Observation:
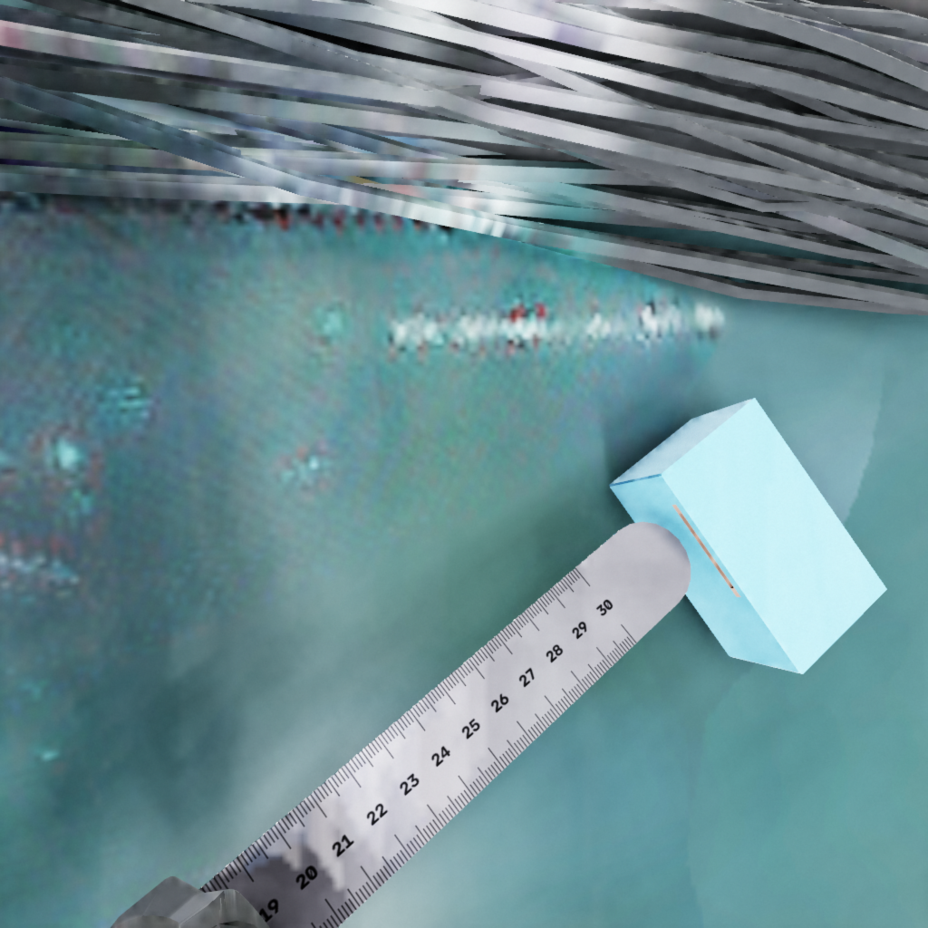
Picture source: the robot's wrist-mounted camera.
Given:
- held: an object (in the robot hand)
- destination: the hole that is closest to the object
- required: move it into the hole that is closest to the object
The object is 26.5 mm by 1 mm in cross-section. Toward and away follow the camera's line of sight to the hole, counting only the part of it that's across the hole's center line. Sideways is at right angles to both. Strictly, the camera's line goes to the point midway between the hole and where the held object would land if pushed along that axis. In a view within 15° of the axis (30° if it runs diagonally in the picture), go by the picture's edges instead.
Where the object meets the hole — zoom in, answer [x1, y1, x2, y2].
[400, 390, 790, 780]
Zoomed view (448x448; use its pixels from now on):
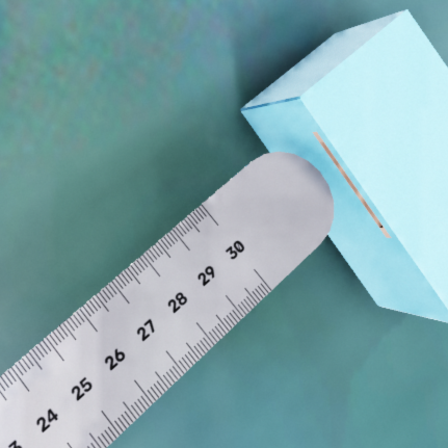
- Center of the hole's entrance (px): [351, 185]
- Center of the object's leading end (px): [319, 171]
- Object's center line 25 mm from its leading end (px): [254, 230]
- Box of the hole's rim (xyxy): [319, 141, 383, 227]
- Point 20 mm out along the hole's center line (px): [297, 233]
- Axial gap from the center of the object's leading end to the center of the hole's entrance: 3.1 mm
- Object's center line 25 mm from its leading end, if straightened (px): [250, 230]
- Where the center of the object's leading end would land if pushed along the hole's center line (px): [327, 164]
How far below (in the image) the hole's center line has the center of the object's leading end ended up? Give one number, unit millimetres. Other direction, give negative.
-7.8
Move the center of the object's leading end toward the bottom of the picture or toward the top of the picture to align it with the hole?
Down
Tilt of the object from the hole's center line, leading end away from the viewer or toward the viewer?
Away
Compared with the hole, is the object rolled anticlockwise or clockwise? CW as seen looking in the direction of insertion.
Anticlockwise
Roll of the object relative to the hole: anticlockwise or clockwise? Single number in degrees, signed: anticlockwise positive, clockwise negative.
11
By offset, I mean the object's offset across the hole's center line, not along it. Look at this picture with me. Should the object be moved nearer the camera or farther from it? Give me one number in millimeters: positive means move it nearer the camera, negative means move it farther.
+2.0 mm
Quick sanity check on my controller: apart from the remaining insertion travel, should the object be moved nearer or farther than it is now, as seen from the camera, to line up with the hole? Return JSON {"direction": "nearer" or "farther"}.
{"direction": "nearer"}
